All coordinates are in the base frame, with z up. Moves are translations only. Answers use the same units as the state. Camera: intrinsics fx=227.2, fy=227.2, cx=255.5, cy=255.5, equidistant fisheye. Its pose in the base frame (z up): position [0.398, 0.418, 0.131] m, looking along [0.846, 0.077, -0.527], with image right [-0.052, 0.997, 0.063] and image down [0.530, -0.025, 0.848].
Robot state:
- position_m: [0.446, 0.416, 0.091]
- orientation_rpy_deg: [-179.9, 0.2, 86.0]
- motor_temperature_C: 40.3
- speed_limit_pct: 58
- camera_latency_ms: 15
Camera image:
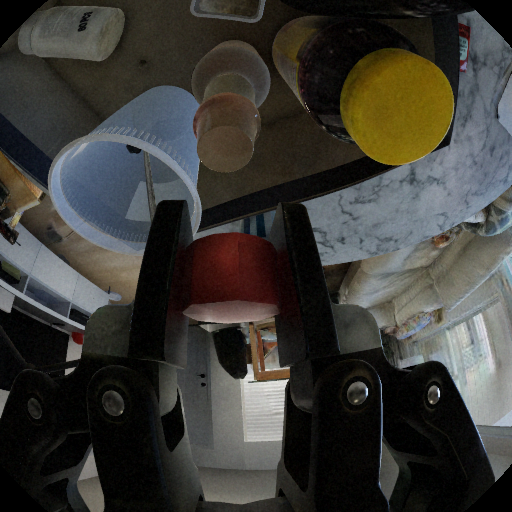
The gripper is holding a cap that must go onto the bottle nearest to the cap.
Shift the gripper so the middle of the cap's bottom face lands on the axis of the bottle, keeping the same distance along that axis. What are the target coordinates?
[0.435, 0.414, 0.091]

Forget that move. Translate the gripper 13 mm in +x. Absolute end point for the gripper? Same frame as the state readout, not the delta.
[0.459, 0.416, 0.091]
